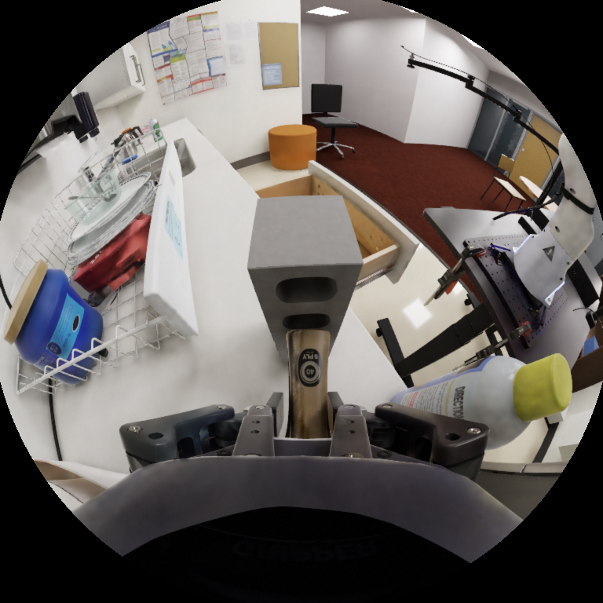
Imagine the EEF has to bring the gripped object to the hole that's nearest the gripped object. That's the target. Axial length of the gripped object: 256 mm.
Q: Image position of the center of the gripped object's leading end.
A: [308, 334]
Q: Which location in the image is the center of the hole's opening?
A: [306, 322]
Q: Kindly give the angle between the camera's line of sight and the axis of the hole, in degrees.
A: 65.7°
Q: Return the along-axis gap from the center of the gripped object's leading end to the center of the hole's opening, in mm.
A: 5 mm
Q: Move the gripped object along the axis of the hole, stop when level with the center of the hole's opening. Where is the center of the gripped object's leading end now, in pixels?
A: [307, 328]
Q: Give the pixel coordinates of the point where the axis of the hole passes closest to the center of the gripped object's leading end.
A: [306, 328]
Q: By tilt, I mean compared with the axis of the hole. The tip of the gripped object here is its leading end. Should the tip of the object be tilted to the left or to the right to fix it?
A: The tip should be tilted to the left.
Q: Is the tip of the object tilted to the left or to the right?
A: The tip is tilted to the right.
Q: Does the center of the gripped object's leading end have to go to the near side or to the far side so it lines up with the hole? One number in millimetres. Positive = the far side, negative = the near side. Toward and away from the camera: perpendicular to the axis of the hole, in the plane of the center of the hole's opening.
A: -11
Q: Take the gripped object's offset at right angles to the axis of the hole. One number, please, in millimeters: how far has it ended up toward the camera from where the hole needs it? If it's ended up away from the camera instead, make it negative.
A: -11 mm
